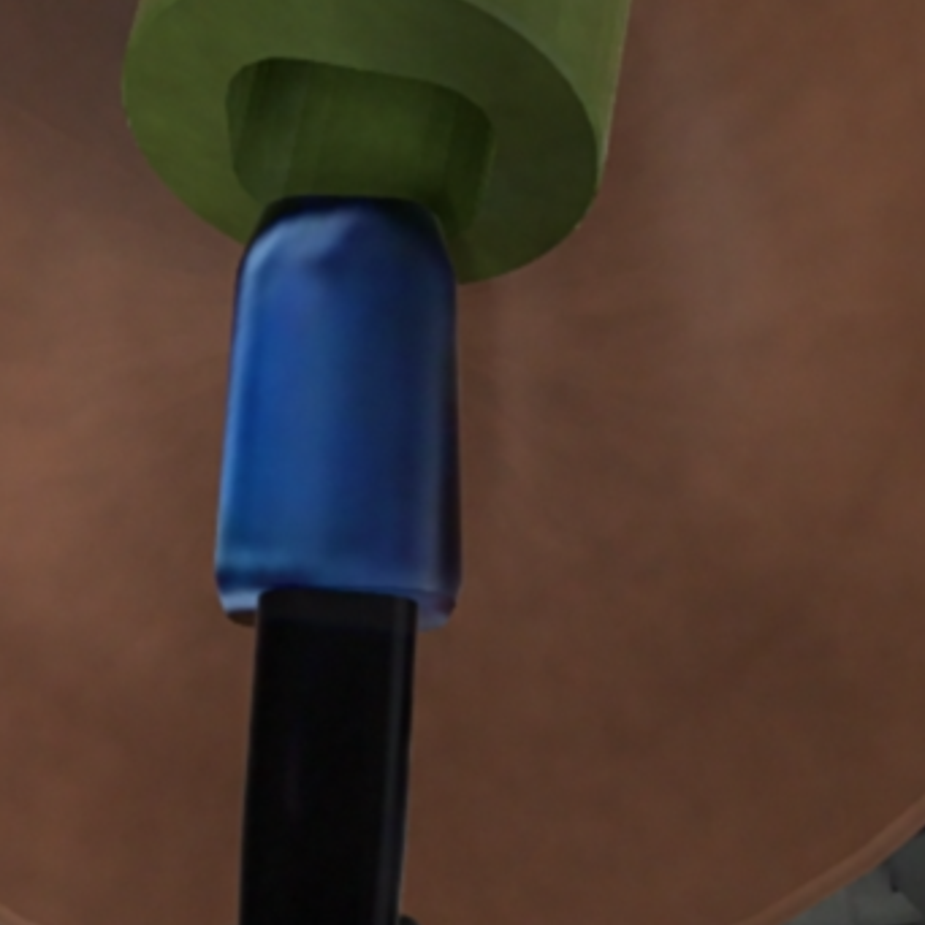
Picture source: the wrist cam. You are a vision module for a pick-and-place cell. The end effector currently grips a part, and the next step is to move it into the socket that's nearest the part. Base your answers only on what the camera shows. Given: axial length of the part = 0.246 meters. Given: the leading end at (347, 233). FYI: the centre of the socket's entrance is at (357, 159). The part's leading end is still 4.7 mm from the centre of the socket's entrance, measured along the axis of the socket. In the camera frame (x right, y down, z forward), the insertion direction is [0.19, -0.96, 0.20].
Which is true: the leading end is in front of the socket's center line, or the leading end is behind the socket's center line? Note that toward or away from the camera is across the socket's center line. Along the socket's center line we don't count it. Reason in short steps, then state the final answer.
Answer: Leading end at (347, 233), socket at (357, 159)
Gap along the axis ≈ 4.7 mm
Pushed straight in, it lands at (354, 196)
Its miss has a component of 36.7 px away from the viewer
Scale that way ≈ 5.56 px/mm
Offset = 36.7 / 5.56 = 6.6 mm
Answer: behind

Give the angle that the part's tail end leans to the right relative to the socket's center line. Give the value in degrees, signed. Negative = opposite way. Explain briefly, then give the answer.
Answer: Leading end at (347, 233)
50 mm back along its center line: (335, 674)
If it were straight, that would be at (255, 664)
The difference has a component of 81.1 px to the right
At about 9.72 px/mm, that's 81.1 / 9.72 = 8.3 mm
Its tail end leans asin(8.3 / 50) = 10° that way, so its leading end points to the left
Answer: 10

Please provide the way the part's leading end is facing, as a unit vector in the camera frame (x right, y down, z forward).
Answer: [0.03, -0.98, 0.19]
